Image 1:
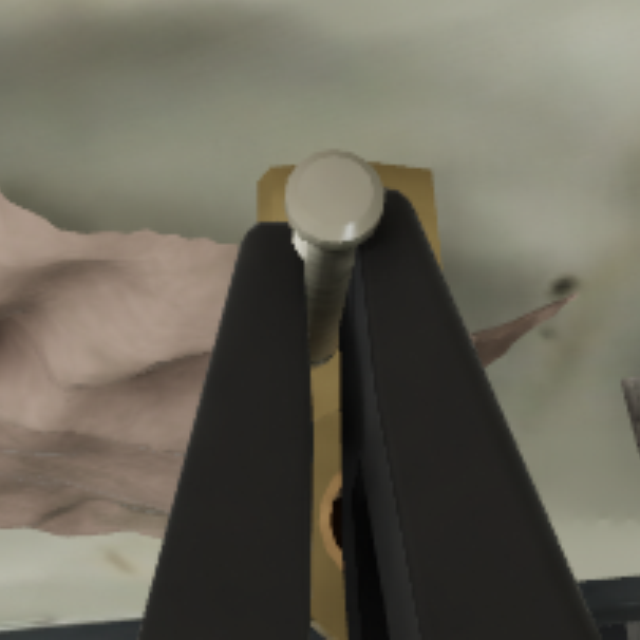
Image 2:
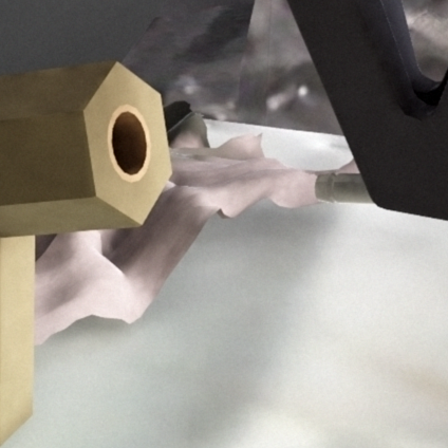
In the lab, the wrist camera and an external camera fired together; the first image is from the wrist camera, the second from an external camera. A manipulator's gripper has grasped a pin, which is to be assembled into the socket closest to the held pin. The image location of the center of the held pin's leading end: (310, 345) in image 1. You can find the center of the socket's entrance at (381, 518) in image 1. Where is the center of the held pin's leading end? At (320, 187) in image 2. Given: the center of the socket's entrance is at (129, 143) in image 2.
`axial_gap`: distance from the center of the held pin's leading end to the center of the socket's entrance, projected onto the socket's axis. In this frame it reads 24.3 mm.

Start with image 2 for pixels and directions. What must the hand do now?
Swing the pin's back end 5.8° up in the image, pivoting on its leading end. Shift the pin 8.7 mm up in the image and 9.2 mm towards the camera. Then guide it straight in.
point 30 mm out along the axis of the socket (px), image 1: (414, 485)
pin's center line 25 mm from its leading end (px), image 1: (330, 220)
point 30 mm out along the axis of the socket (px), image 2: (321, 122)
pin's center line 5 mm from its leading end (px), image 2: (353, 188)
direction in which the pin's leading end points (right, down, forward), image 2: [-0.88, 0.01, 0.47]
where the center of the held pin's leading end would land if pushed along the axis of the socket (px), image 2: (169, 201)
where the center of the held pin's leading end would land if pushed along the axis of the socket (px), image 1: (303, 396)
